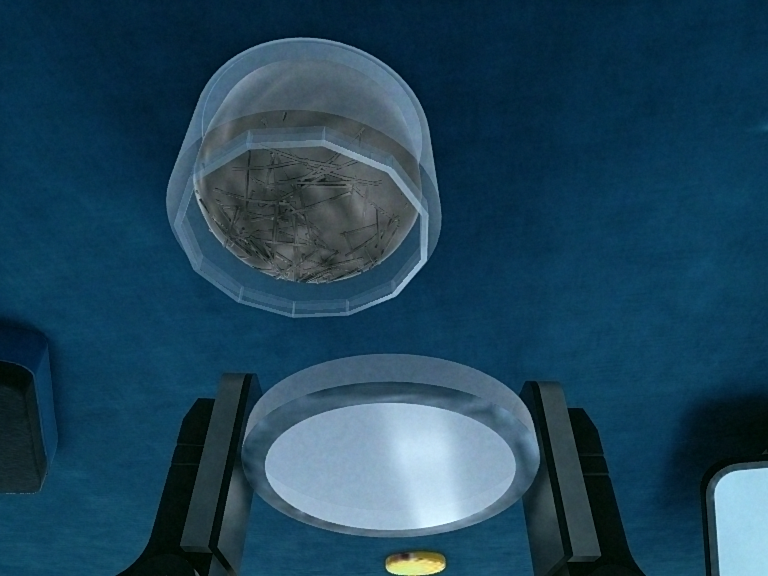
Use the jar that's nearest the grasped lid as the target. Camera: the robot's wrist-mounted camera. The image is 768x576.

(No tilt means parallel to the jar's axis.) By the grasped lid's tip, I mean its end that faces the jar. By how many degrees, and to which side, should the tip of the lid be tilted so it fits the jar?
2° to the left
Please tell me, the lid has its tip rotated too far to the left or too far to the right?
Too far to the right.
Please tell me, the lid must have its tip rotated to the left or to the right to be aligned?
To the left.
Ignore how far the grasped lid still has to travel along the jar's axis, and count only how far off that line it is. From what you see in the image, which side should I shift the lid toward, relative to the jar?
The left
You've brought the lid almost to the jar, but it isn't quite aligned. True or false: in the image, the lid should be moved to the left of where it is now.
True
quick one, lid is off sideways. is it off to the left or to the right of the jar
to the right
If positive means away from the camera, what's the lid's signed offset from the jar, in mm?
+26.0 mm
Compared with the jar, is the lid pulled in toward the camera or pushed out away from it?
Pushed out
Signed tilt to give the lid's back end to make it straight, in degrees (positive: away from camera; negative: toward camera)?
+7°
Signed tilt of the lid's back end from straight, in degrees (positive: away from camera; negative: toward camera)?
-7°
